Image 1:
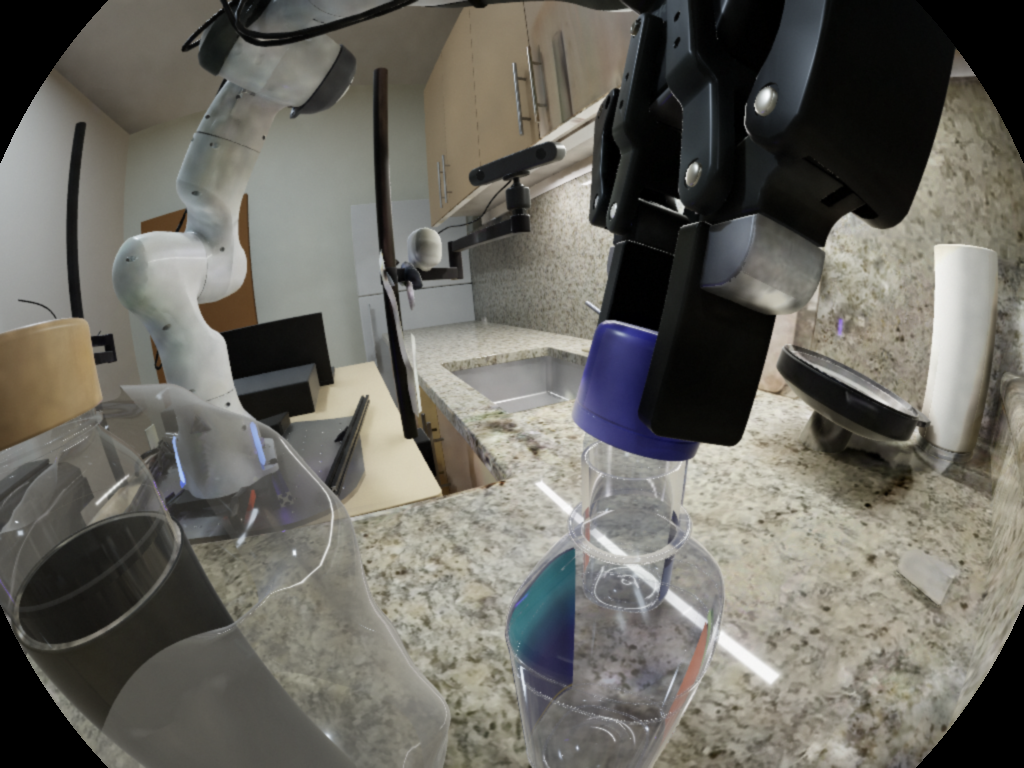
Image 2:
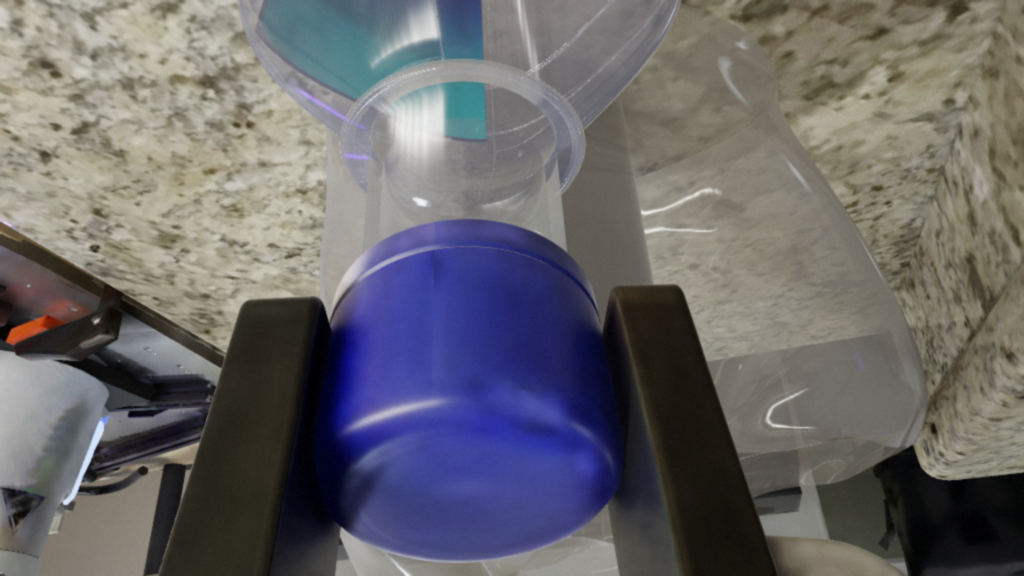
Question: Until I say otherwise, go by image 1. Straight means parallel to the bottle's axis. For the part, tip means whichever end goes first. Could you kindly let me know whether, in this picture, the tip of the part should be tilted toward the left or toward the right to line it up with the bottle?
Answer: The tip should be tilted toward the right.
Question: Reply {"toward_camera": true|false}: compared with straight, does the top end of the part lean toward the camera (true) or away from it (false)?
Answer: {"toward_camera": false}
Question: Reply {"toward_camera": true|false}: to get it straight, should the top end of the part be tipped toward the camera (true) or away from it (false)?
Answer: {"toward_camera": true}
